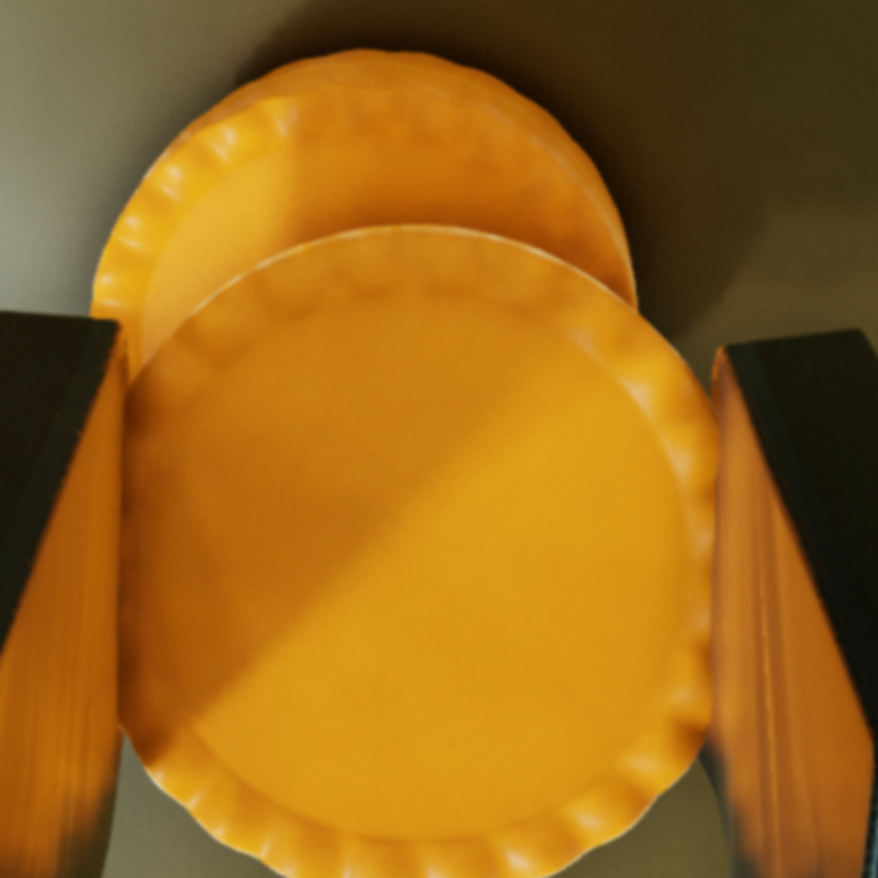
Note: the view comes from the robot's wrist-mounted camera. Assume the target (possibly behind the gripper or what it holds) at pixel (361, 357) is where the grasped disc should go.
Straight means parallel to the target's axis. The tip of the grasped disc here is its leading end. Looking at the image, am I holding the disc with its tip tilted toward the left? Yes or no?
Yes
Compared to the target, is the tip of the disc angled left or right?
Left.
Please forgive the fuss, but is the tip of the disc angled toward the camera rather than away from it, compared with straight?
No
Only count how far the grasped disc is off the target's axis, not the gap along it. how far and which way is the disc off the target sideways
4.5 mm right
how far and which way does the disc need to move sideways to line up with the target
4.5 mm left
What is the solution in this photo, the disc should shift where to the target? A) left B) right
A
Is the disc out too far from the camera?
Yes
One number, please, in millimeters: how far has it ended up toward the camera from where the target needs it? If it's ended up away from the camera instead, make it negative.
-2.4 mm
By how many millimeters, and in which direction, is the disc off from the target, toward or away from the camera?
2.4 mm away from the camera
